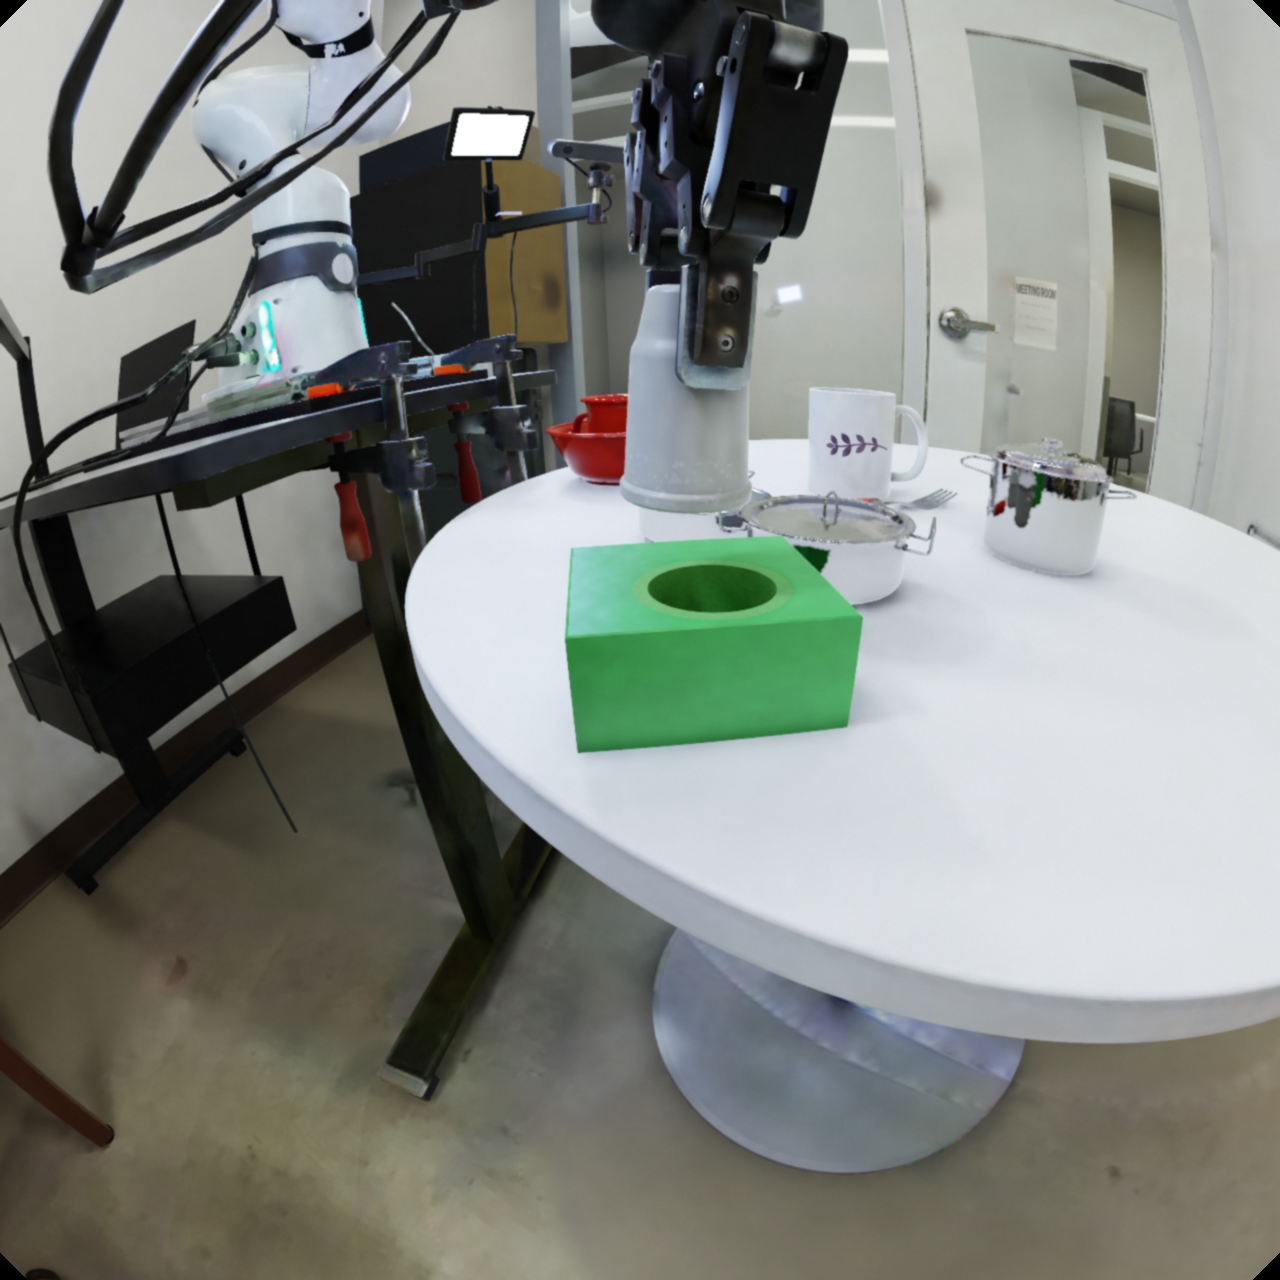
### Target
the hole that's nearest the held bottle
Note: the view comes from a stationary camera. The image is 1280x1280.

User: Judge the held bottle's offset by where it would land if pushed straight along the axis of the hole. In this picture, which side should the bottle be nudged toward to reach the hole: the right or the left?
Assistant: It should be nudged toward the right.
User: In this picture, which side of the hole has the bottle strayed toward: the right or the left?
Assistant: It has strayed toward the left.
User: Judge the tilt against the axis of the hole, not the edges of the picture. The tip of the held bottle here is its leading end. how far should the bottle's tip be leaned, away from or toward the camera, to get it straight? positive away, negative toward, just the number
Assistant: -4°
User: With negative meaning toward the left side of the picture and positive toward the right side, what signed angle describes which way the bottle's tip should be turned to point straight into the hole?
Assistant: +3°
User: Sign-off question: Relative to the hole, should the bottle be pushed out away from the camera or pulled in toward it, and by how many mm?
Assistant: In toward the camera, 3.8 mm
